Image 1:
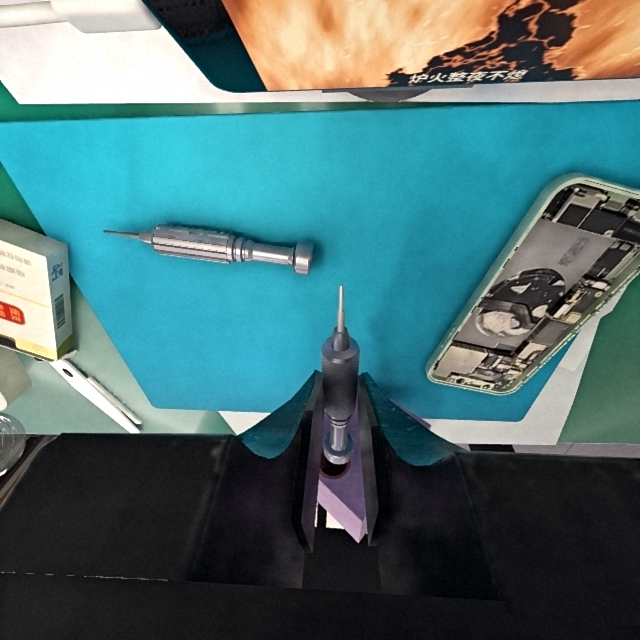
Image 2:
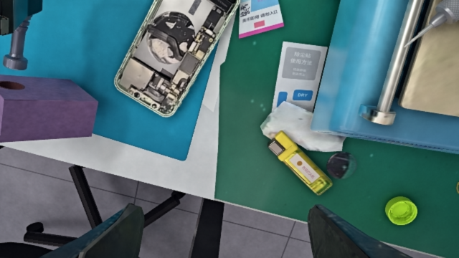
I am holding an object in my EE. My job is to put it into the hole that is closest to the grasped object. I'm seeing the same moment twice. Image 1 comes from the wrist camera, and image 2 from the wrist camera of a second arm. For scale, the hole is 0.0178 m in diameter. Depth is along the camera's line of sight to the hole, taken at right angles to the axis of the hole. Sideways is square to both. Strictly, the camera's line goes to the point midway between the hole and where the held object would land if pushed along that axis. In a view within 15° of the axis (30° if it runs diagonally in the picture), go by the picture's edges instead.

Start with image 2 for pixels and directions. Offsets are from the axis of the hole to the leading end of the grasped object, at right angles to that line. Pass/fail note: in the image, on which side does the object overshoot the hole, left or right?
Right
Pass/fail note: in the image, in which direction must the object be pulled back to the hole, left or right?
Left
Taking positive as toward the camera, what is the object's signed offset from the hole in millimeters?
+4 mm
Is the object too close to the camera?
Yes.
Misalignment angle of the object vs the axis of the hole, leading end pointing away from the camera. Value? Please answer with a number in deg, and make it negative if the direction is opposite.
-0.1
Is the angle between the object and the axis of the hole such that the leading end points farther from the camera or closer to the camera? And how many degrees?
closer, 0.1°
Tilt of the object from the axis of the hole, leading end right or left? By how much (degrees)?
left, 0.1°
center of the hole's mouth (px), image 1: [332, 461]
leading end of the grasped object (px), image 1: [338, 450]
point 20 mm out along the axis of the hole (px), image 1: [332, 444]
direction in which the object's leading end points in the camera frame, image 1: [0.03, 0.77, 0.63]
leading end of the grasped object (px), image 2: [15, 67]
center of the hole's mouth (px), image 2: [10, 85]
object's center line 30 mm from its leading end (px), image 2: [18, 31]
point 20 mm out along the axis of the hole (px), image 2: [12, 63]
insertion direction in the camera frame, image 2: [-0.31, 0.90, 0.31]
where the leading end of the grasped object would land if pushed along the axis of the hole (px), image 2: [12, 87]
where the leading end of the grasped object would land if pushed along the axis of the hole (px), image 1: [338, 464]
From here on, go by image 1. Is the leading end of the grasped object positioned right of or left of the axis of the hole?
right
